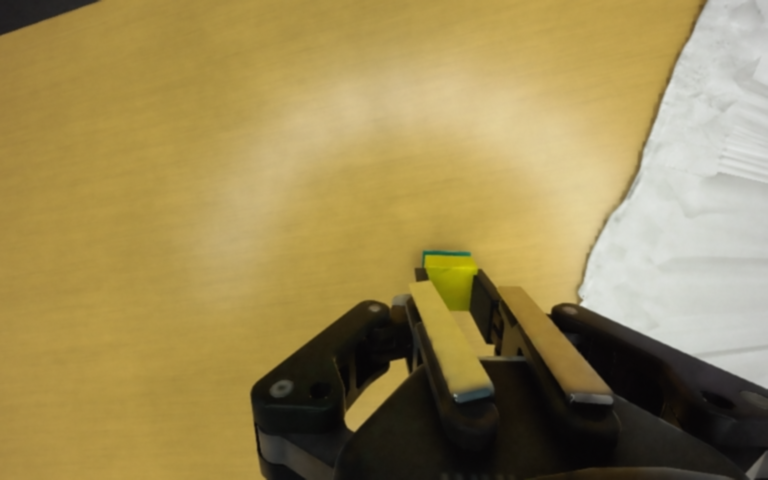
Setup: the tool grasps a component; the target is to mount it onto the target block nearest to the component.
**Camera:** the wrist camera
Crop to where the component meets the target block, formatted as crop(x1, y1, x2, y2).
crop(400, 210, 500, 310)
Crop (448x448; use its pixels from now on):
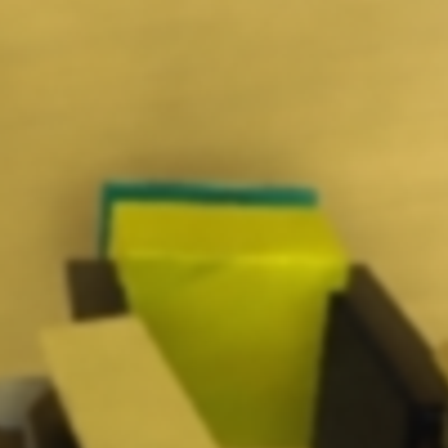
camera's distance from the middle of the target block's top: 19.2 cm
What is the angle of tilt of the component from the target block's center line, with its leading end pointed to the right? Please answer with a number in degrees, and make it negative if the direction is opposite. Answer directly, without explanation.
-7
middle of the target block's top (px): [205, 285]
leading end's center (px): [207, 297]
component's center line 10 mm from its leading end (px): [219, 336]
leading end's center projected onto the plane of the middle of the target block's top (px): [205, 288]
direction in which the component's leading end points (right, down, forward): [0.04, -0.36, 0.93]
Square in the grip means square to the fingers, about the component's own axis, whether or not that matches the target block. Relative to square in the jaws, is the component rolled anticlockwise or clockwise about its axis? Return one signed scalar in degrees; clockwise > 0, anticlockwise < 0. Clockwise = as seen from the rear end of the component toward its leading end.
1
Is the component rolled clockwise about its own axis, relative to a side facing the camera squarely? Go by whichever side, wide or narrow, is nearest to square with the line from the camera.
yes
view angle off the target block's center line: 5°
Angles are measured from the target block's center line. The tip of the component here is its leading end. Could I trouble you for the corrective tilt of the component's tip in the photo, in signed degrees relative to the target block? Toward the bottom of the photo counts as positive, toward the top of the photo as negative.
+23°
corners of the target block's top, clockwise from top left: [100, 180], [320, 188], [313, 394], [93, 380]
